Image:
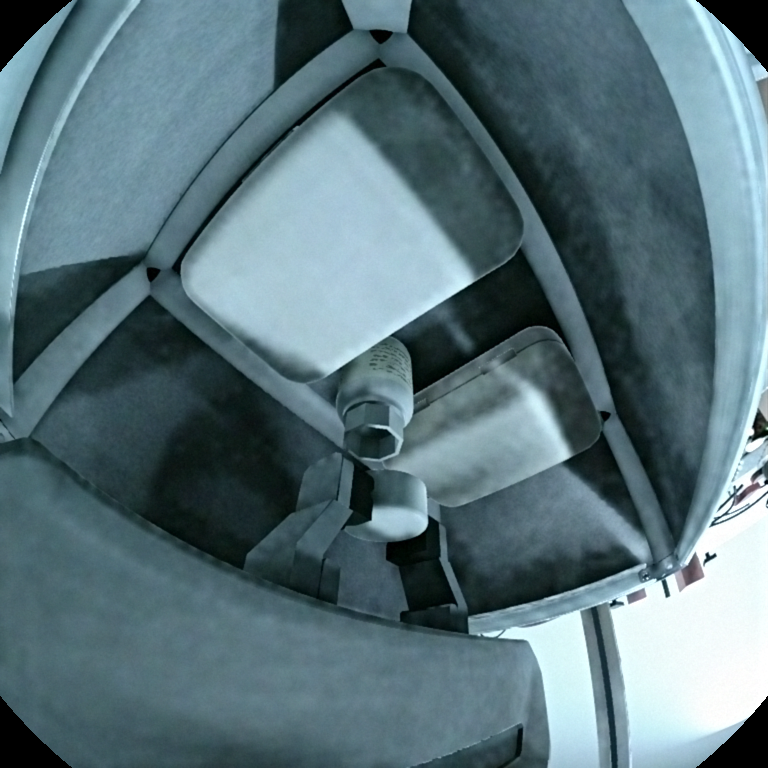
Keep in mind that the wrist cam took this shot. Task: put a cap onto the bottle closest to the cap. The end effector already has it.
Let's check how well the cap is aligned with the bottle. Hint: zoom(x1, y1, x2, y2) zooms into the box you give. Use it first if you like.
zoom(330, 400, 480, 550)
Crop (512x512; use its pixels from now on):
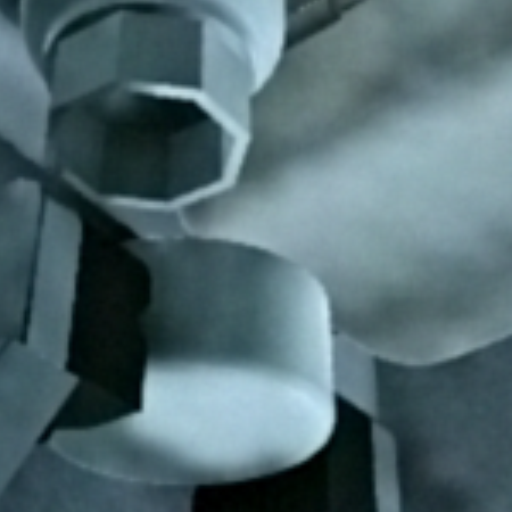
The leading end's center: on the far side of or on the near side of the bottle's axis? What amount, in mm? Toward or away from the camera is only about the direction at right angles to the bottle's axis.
2 mm to the far side
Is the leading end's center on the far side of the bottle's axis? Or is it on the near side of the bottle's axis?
Far side
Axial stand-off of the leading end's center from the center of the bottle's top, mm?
20 mm
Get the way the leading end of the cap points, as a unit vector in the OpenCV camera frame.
[0.02, -0.67, 0.74]
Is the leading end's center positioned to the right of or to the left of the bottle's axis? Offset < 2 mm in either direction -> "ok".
Right
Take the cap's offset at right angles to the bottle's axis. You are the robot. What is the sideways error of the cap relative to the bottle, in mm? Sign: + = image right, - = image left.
+5 mm
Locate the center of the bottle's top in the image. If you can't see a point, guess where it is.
x=144, y=149
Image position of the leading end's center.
x=185, y=311
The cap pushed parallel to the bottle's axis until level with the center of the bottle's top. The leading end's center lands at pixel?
x=189, y=160
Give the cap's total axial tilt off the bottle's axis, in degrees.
0
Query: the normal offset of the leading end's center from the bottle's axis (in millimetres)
5
